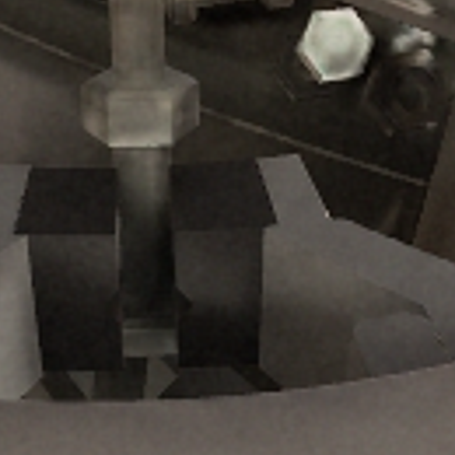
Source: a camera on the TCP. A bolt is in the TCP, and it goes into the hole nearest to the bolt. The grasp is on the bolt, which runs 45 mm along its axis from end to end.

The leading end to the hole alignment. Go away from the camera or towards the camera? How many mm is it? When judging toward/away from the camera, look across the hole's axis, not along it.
towards, 3.4 mm
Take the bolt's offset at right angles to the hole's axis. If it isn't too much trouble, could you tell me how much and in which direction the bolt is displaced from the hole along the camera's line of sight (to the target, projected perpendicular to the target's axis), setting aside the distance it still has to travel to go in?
3.4 mm away from the camera
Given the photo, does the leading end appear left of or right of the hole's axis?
right
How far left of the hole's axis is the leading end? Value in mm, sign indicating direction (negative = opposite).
-2.8
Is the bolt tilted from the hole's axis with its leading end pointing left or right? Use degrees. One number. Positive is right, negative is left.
6
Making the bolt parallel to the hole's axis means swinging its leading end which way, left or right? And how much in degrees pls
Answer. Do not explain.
left, 6°
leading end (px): (148, 332)
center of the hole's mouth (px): (121, 374)
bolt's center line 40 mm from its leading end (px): (137, 22)
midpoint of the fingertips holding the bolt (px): (144, 211)
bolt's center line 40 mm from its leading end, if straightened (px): (176, 23)
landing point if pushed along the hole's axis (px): (146, 359)
